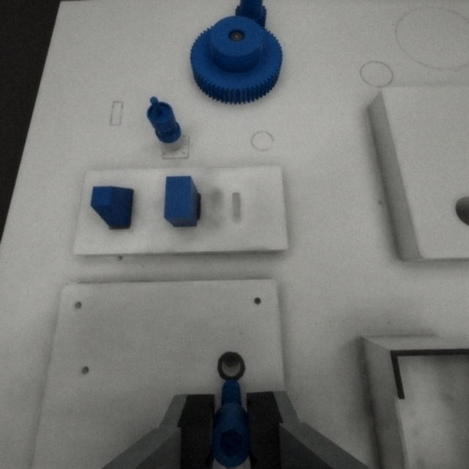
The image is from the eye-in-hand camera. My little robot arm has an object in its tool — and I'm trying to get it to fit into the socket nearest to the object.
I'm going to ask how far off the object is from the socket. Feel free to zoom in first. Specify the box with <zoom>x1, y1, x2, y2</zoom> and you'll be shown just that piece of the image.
<zoom>190, 330, 310, 450</zoom>
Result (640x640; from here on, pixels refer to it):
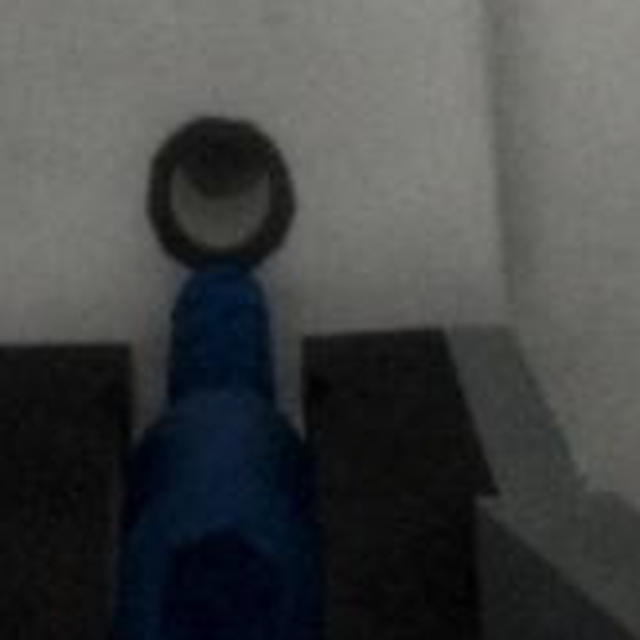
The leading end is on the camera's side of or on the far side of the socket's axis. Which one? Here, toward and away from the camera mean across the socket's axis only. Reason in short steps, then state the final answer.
Leading end at (220, 314), socket at (220, 196)
Gap along the axis ≈ 1.1 mm
Pushed straight in, it lands at (221, 307)
Its miss has a component of 110.8 px away from the camera
Scale that way ≈ 13.1 px/mm
Offset = 110.8 / 13.1 = 8.5 mm
Answer: far side
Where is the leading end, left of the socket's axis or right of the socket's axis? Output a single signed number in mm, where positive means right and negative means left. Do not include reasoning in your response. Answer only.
+0.6
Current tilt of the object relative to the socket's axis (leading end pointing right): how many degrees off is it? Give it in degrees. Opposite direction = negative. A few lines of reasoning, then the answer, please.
Leading end at (220, 314)
20 mm back along its center line: (219, 493)
If it were straight, that would be at (213, 491)
The difference has a component of 6.5 px right
At about 15.24 px/mm, that's 6.5 / 15.24 = 0.4 mm
Its tail end leans asin(0.4 / 20) = 1° that way, so its leading end points left
Answer: -1
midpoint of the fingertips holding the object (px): (220, 436)
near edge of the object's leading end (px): (223, 259)
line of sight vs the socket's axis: 22°
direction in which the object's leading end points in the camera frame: [-0.01, 0.21, 0.98]
